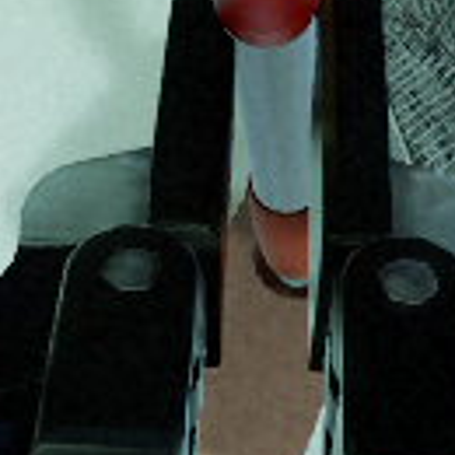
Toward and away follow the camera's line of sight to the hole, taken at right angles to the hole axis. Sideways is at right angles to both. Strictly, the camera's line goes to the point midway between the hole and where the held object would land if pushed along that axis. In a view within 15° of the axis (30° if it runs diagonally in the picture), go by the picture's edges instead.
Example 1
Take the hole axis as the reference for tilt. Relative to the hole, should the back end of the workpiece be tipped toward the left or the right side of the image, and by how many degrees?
Toward the right side, 7 degrees

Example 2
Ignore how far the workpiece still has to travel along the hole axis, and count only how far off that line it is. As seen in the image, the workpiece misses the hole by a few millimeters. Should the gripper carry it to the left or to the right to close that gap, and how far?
To the left, 2 mm

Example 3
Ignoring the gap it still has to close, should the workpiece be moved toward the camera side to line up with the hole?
No

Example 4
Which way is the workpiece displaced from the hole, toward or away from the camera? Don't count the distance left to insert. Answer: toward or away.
toward

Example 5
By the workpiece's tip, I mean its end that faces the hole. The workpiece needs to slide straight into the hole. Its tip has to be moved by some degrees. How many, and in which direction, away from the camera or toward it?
14 degrees, toward the camera.

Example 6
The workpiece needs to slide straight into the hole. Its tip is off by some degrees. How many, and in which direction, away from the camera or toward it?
14 degrees, away from the camera.

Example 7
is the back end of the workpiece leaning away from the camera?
no
